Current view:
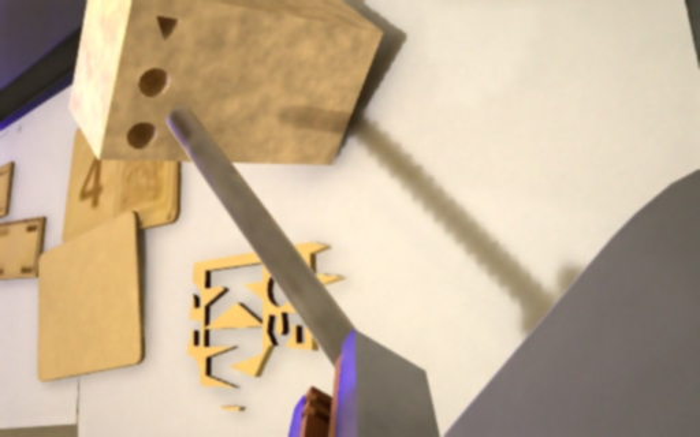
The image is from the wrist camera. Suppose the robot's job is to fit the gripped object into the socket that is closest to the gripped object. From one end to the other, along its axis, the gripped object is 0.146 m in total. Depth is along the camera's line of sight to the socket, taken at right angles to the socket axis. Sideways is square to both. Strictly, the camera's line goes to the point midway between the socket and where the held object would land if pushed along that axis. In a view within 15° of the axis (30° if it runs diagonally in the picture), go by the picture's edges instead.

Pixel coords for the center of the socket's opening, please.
(154, 83)
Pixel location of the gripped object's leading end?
(180, 118)
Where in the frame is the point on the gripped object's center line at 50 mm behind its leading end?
(258, 227)
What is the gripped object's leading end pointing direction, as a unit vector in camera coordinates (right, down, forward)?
[-0.51, -0.60, 0.62]
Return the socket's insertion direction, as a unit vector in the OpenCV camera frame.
[-0.52, -0.58, 0.63]
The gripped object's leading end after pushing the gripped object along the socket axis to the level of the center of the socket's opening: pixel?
(164, 98)
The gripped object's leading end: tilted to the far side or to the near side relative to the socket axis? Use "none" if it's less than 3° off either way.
none
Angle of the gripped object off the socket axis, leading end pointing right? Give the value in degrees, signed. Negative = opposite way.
0.7
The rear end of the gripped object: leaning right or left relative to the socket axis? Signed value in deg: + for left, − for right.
0.7
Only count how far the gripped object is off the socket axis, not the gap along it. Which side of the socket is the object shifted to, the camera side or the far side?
The far side, 5.9 mm.
